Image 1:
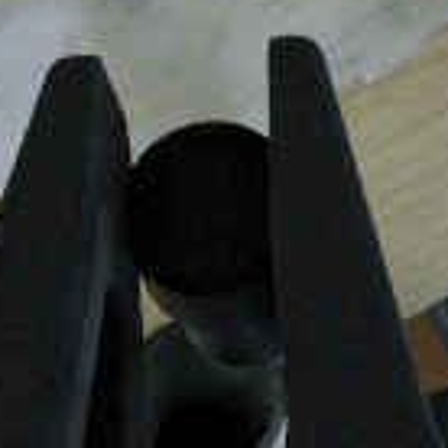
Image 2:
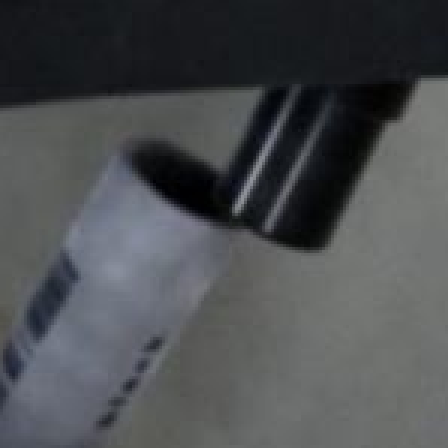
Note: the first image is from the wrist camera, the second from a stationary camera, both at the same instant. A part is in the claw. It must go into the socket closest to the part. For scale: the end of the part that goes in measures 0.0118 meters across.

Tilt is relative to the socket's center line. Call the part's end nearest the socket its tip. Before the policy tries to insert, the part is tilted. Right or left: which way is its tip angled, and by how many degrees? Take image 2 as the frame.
Right, 7 degrees

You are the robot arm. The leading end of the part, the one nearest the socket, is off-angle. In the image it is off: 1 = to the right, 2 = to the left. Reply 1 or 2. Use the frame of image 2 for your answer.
1

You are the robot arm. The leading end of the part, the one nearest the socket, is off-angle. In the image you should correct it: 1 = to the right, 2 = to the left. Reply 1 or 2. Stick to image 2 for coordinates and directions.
2

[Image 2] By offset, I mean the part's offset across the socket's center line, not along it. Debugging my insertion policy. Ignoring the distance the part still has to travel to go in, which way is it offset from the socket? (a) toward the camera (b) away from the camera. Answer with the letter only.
a

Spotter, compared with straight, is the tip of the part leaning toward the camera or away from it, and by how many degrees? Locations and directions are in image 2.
Toward the camera, 6°

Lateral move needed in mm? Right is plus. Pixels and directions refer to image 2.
-9 mm

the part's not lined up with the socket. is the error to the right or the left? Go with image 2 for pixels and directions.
to the right

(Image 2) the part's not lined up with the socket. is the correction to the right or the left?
to the left
